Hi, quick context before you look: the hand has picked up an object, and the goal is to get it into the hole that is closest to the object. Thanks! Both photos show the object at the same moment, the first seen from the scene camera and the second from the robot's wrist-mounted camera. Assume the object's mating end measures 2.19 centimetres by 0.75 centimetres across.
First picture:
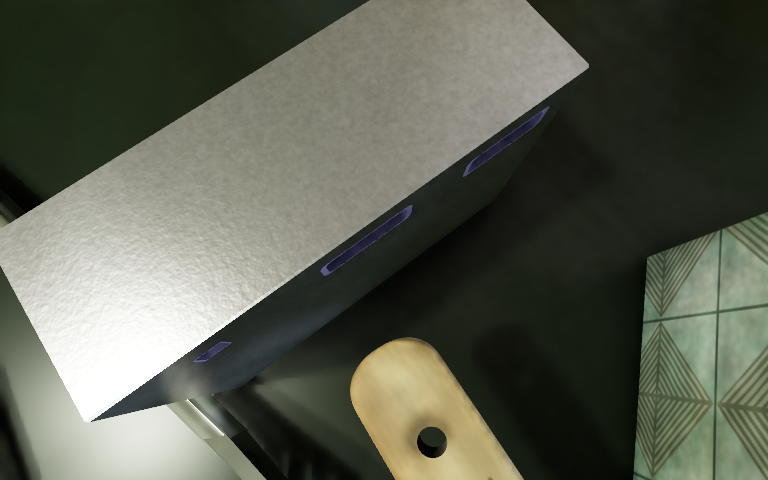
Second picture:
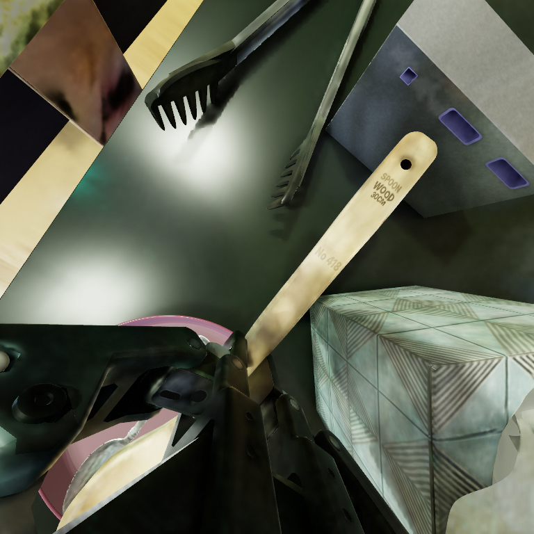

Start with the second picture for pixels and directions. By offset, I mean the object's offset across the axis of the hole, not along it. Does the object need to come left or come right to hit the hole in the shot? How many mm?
Right, 11.6 mm

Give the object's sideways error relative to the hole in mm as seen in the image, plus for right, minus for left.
-11.6 mm

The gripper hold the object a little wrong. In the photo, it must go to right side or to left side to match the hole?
Right side

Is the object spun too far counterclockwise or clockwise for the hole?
Counterclockwise

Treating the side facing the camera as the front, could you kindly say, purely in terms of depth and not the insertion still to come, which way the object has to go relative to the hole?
Toward the back

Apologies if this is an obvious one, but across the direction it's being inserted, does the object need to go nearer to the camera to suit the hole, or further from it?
further

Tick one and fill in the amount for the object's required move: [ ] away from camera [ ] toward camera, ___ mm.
Away from camera, 5.7 mm

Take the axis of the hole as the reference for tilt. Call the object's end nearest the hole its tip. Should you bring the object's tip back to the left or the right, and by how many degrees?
The left, 3°

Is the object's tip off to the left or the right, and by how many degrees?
The right, 3°

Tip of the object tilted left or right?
Right
